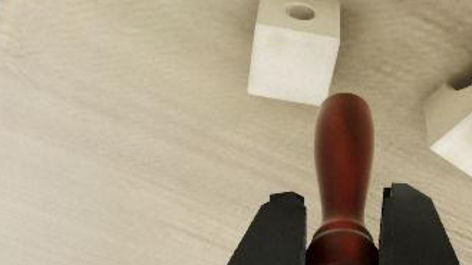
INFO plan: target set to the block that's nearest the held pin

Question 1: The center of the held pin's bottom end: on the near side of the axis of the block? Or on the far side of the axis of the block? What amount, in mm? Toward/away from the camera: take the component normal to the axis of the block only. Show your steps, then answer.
Leading end at [344, 114], block at [292, 69]
Gap along the axis ≈ 19.8 mm
Pushed straight on, it lands at [345, 79]
Its miss has a component of 5.6 px to the far side
Scale that way ≈ 2.37 px/mm
Offset = 5.6 / 2.37 = 2.4 mm
Final answer: Far side, 2.4 mm
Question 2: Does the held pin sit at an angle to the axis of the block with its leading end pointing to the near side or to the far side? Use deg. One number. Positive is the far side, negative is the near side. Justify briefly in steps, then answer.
Leading end at [344, 114]
50 mm back along its center line: [342, 223]
If it were straight, that would be at [341, 229]
The difference has a component of 6.0 px to the near side
At about 2.55 px/mm, that's 6.0 / 2.55 = 2.4 mm
Its back end leans asin(2.4 / 50) = 3° that way, so its leading end points to the far side
Final answer: 3
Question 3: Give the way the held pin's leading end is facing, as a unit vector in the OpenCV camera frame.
[-0.01, -0.61, 0.79]
